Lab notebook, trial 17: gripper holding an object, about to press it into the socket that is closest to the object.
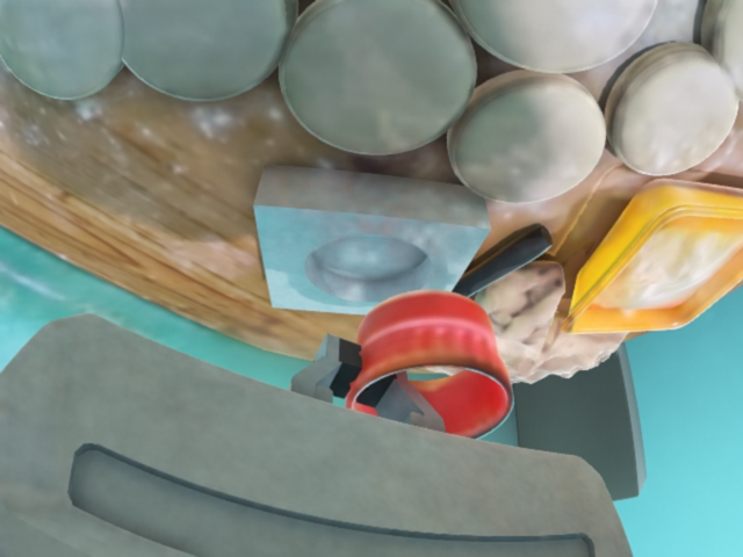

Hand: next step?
Tilt the object's back end 21° farther from the camera, pivoting on its leading end. Move the object 28 mm left and 5 mm farther from the camera. Then guide it straight in.

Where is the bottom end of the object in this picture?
(425, 341)

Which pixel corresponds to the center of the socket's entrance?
(368, 272)

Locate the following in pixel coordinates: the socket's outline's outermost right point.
(432, 271)

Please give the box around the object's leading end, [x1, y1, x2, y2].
[356, 289, 492, 381]

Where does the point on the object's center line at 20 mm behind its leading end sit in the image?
(427, 375)

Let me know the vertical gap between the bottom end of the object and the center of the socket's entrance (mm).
42

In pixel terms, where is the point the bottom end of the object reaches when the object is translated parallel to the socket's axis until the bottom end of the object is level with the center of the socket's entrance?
(421, 267)
